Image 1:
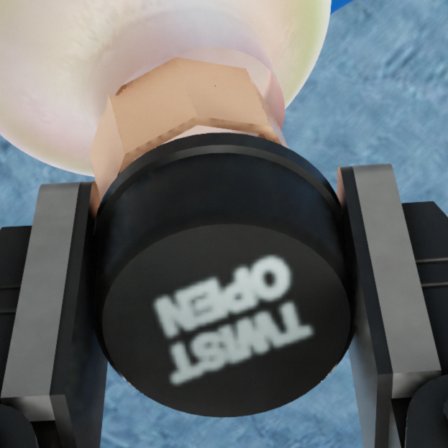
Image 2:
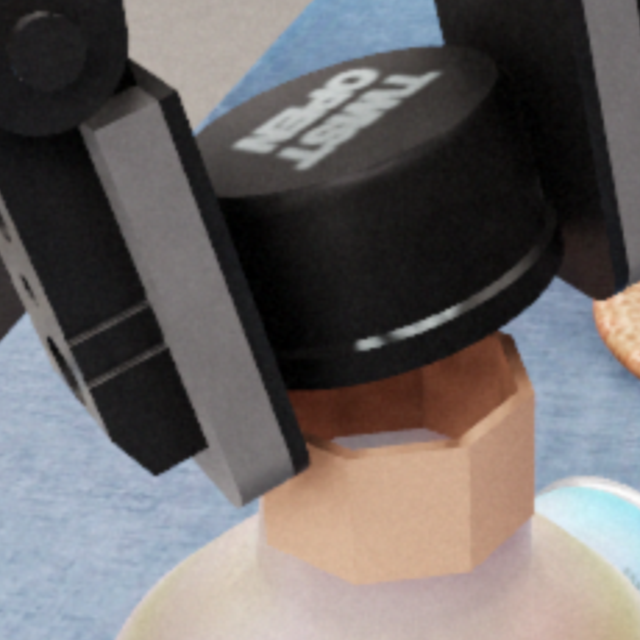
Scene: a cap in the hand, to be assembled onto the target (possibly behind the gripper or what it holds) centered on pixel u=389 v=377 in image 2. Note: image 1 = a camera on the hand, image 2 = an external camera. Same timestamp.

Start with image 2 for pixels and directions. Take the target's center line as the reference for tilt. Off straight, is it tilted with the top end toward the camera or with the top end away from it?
Top away
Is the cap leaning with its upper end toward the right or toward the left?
Its upper end is leaning toward the left.
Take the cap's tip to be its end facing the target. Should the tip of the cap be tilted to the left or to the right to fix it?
The tip should be tilted to the left.
